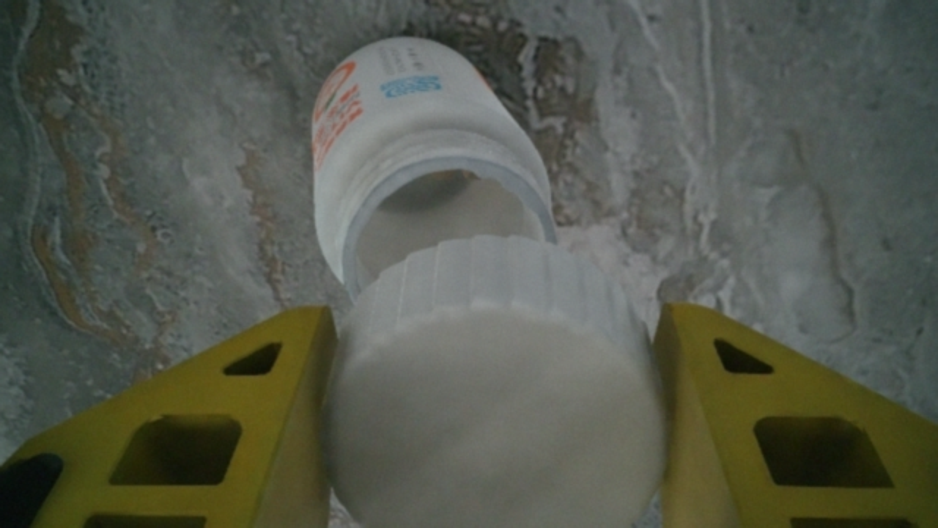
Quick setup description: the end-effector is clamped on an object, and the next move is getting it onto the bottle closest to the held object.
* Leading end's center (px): (493, 376)
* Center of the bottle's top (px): (452, 260)
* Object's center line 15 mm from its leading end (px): (493, 452)
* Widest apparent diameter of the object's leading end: 320 px
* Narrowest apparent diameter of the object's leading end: 262 px
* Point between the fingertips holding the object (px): (494, 327)
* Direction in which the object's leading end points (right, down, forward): [0.02, -0.48, 0.88]
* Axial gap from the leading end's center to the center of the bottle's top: 35.0 mm
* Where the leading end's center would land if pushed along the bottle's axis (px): (454, 265)
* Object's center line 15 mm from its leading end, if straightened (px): (517, 443)

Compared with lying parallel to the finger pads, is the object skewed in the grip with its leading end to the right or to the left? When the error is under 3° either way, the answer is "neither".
neither

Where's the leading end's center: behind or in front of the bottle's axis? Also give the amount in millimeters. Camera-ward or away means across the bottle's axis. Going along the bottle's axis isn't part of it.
Behind, 0.9 mm

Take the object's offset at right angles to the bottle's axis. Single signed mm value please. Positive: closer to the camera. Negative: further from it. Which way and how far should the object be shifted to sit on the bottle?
0.9

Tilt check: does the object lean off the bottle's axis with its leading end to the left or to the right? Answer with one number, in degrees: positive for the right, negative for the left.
11

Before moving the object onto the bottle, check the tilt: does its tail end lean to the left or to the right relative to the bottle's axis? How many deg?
Left, 11°

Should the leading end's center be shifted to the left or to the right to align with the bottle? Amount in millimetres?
0.0 mm
